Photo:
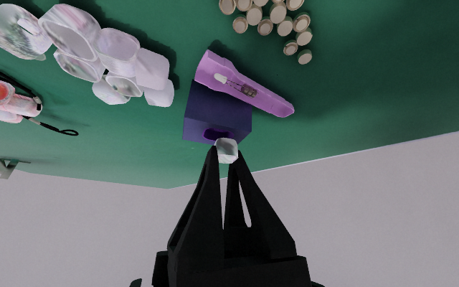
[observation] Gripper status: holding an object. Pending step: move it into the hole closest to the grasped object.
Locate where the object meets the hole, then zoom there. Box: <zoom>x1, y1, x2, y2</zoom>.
<zoom>170, 100, 270, 200</zoom>
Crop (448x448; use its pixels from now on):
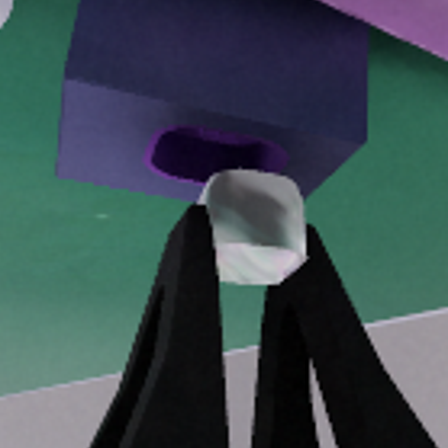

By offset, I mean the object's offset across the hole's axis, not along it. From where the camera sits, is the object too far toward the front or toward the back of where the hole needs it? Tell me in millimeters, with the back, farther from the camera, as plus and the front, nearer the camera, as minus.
+6.0 mm

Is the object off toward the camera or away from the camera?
away from the camera

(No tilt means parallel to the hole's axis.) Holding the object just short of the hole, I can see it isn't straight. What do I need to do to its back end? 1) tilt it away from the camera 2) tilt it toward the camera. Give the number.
1

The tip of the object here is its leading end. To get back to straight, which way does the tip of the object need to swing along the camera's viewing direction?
Toward the camera

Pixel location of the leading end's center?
[248, 187]

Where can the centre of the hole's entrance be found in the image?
[214, 160]

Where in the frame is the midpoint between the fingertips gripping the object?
[242, 224]

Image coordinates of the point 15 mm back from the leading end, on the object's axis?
[248, 257]

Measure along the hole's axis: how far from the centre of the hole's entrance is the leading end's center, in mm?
2.4 mm

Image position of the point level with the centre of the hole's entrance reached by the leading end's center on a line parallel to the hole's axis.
[249, 176]
